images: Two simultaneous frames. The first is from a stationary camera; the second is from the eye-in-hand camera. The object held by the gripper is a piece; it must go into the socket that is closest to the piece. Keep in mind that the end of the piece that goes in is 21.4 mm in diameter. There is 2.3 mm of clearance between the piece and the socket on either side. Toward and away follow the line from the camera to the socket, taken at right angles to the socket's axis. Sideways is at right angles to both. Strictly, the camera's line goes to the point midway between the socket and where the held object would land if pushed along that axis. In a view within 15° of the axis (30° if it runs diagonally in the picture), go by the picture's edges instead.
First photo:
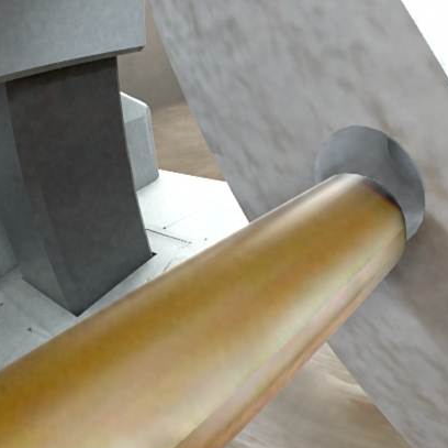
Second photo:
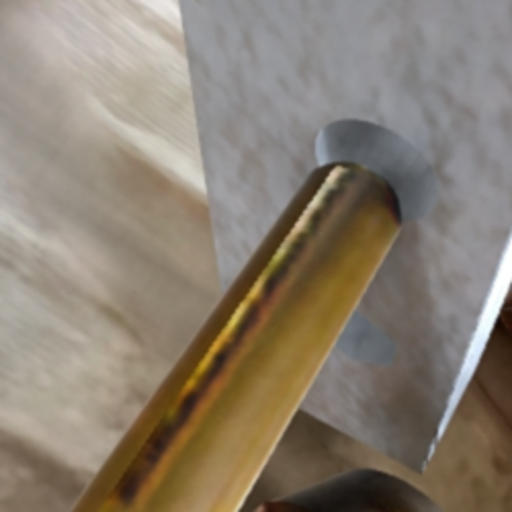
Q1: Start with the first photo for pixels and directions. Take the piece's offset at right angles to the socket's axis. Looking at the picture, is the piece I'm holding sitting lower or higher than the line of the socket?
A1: lower

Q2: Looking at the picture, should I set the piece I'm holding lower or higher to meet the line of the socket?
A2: higher
